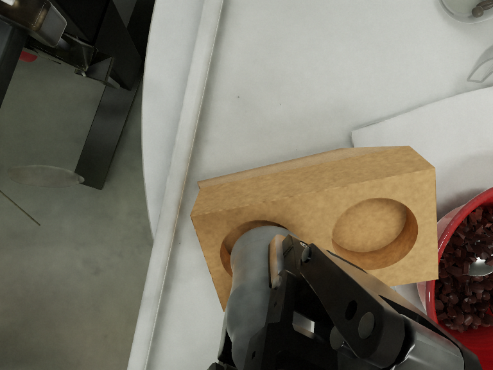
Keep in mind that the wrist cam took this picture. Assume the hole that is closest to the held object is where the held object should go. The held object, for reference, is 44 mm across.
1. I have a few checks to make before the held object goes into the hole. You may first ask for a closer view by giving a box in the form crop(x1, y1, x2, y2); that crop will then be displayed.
crop(200, 170, 360, 330)
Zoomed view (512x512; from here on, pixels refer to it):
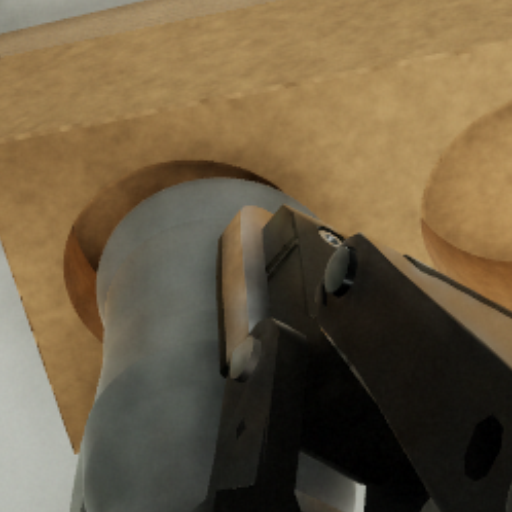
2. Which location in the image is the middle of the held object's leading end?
[221, 286]
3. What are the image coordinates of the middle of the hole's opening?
[192, 272]
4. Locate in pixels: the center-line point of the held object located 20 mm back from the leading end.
[220, 355]
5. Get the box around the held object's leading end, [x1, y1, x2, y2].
[97, 175, 346, 389]
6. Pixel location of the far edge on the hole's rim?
[193, 374]
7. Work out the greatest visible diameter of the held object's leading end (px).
250
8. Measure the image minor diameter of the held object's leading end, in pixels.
214
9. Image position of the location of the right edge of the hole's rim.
[322, 272]
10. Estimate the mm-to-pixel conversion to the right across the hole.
5.6
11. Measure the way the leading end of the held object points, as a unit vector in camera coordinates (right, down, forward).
[0.07, -0.36, 0.93]
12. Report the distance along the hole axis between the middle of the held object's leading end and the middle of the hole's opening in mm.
4.2 mm
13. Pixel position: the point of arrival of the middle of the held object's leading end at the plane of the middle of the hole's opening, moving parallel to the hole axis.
[221, 272]
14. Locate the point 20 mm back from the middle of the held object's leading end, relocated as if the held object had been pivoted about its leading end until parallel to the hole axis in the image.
[223, 362]
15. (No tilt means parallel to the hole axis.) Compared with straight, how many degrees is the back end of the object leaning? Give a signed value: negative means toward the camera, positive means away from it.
-4°
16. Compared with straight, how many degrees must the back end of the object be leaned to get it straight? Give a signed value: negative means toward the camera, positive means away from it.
+4°
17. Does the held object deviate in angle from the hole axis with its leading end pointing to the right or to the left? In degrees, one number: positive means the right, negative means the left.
1
